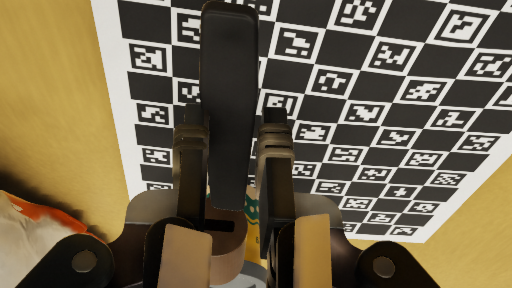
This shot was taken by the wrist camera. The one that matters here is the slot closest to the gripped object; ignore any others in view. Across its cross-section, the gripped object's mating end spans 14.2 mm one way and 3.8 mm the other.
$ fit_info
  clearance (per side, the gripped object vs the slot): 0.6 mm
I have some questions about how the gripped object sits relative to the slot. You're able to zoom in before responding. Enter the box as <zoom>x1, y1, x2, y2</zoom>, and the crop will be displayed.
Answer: <zoom>180, 150, 290, 260</zoom>
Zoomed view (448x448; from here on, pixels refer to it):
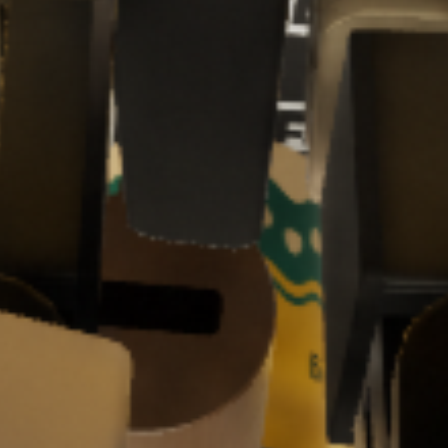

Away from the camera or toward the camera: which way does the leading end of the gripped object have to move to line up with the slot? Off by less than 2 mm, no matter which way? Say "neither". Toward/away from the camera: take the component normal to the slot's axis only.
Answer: neither

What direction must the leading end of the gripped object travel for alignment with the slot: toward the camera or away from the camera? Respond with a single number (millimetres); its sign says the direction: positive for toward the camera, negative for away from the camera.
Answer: 0.6

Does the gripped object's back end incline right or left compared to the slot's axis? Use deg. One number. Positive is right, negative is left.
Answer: 0
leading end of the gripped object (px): [197, 229]
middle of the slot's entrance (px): [146, 306]
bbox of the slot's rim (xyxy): [66, 276, 224, 336]
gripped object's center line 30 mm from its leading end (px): [199, 78]
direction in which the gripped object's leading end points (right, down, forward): [-0.05, 0.52, 0.86]
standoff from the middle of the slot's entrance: 17.4 mm
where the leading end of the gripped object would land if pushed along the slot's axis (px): [194, 301]
